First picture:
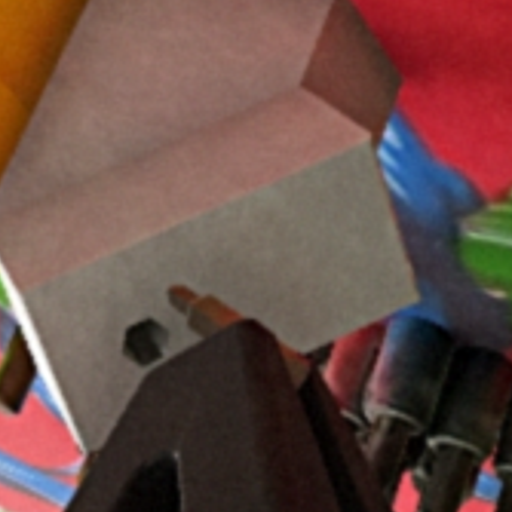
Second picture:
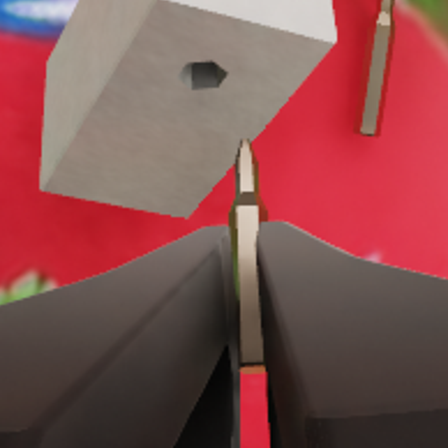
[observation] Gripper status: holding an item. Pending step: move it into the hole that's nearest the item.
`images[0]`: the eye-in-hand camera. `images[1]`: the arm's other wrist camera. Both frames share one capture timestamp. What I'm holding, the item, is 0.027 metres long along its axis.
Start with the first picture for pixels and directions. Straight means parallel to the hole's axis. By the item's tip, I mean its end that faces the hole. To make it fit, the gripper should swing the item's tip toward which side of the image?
Right
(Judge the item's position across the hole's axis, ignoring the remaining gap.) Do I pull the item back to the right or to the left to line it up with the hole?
left
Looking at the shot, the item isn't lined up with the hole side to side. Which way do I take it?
Left
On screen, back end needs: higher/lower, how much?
Lower, 4°
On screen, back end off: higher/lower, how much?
Higher, 4°
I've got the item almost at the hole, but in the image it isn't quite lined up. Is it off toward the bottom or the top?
top
